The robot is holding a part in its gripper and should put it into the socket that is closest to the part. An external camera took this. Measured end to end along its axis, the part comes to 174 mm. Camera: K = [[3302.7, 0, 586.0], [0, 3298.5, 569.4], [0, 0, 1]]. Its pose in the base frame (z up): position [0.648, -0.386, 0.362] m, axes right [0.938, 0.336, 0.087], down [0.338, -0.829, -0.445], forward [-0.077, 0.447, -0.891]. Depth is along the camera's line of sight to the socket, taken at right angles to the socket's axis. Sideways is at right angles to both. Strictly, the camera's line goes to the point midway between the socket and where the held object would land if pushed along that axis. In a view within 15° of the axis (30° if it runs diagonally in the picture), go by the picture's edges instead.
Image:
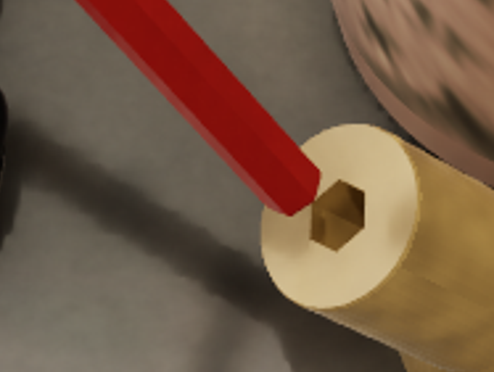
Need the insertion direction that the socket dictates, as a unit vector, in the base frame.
[0.49, 0.38, -0.79]
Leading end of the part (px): (298, 194)
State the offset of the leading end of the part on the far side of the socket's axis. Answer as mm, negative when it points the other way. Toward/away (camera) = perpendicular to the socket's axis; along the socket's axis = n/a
-1.8
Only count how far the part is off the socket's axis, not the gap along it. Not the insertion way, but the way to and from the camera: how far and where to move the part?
1.8 mm farther from the camera
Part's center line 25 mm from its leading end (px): (169, 53)
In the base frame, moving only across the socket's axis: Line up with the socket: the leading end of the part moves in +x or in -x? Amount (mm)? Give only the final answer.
-x, 1.6 mm
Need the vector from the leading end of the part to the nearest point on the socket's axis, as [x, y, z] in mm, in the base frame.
[-1.6, 0.5, -0.8]
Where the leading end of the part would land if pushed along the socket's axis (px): (349, 219)
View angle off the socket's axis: 40°
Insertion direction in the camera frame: [0.52, 0.20, 0.83]
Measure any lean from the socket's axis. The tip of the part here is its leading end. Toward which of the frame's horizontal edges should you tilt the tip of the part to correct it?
Toward the top edge
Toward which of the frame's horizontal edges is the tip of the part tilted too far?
Toward the bottom edge
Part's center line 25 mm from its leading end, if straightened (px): (159, 124)
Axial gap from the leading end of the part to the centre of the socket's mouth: 10.0 mm
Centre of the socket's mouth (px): (337, 215)
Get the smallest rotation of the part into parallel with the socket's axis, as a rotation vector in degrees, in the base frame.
[16, 4, 12]
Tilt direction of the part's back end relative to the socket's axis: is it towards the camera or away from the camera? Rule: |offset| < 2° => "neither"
Away
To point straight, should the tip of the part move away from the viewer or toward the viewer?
away
